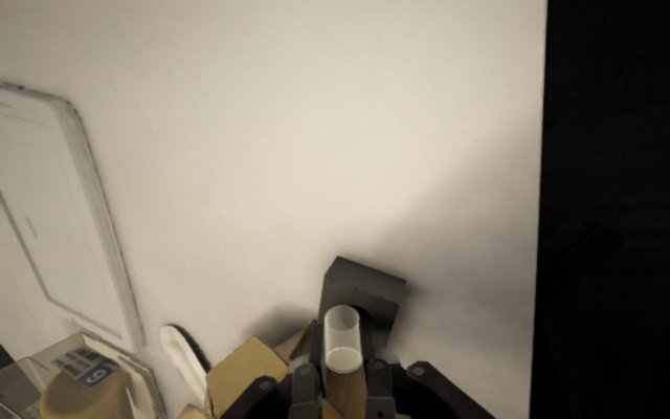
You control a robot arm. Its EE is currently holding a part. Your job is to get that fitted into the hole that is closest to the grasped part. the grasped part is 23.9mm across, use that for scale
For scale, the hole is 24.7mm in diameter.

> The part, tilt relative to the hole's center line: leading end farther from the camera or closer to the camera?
Farther
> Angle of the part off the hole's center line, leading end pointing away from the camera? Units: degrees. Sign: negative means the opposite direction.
+8
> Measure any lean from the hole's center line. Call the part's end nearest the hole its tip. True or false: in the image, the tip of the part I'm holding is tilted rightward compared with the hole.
False
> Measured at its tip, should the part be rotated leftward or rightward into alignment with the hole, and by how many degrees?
Rightward, 21°
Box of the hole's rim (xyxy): [339, 305, 373, 333]
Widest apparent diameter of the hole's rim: 37 px
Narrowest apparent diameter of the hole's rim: 25 px
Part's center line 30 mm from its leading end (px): [343, 356]
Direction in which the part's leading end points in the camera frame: [-0.01, -0.41, 0.91]
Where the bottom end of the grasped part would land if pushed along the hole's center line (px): [344, 313]
